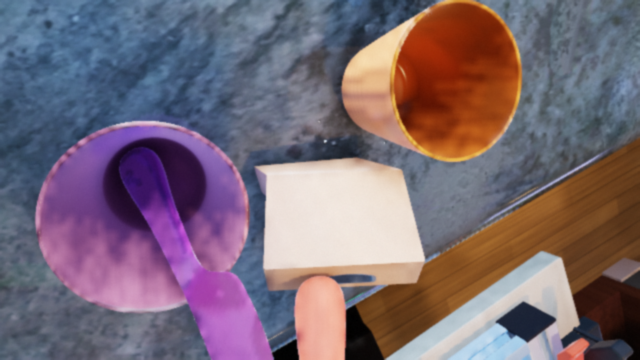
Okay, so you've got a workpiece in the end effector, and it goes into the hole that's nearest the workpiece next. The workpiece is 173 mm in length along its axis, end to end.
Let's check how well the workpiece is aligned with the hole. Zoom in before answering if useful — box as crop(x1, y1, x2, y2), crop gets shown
crop(230, 200, 390, 360)
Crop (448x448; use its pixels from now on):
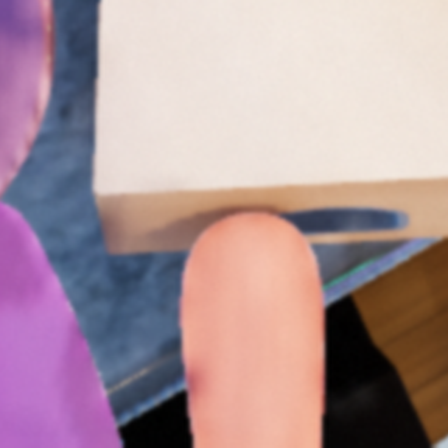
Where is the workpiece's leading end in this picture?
(251, 219)
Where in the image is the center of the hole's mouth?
(330, 220)
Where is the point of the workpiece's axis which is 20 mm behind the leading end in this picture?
(256, 333)
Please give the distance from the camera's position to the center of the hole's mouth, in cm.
20.2 cm
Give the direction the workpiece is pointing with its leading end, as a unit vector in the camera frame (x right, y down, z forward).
[-0.04, -0.71, 0.70]
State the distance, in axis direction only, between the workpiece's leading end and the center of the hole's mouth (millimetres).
1.4
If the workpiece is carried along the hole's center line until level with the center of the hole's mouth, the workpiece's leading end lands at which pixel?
(250, 211)
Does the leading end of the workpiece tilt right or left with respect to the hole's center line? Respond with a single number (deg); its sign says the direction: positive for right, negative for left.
1
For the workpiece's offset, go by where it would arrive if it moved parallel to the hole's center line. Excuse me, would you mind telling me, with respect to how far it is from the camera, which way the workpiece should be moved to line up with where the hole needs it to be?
Farther from the camera
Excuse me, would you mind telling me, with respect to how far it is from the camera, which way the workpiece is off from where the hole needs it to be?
Too near the camera
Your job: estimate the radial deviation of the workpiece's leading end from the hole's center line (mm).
14.4
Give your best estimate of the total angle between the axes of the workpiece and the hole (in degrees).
3
